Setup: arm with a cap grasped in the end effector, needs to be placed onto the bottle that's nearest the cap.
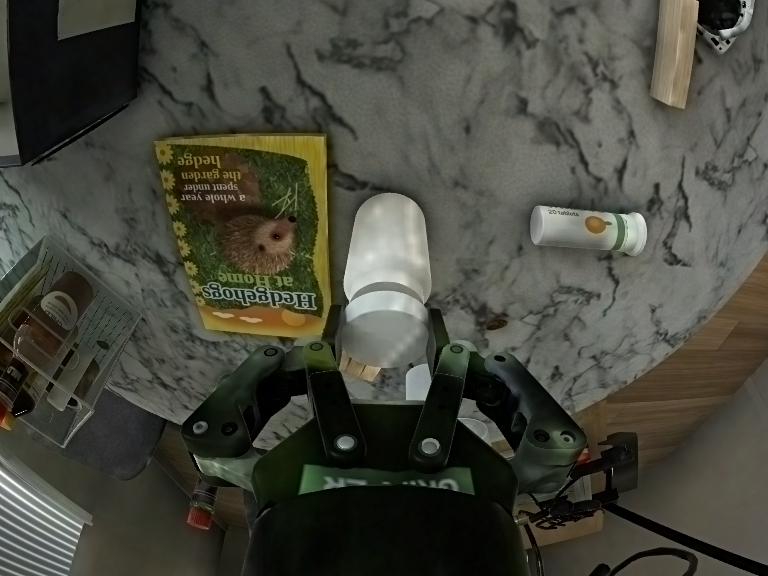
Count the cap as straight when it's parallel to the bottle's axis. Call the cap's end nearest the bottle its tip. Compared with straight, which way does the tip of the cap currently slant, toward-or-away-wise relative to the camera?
Toward the camera
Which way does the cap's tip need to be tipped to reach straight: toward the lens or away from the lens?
Away from the lens, by 1.6°.
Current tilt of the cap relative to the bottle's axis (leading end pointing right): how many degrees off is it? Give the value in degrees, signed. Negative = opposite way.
-1.5
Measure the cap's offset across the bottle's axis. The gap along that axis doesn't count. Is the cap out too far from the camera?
Yes
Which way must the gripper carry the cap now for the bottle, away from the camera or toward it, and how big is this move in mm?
Toward the camera, 2.4 mm.
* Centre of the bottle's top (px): (386, 310)
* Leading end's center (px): (385, 323)
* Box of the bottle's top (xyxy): [348, 281, 424, 336]
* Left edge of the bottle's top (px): (348, 309)
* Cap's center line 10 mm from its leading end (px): (385, 337)
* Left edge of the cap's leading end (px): (341, 321)
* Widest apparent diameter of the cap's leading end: 88 px
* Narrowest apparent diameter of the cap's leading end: 60 px
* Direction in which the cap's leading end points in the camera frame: [0.01, -0.67, 0.74]
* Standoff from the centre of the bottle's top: 7.0 mm
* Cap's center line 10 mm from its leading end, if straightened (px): (385, 336)
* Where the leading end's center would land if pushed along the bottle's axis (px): (385, 313)
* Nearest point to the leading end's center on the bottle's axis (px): (386, 319)
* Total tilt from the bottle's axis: 2.2°
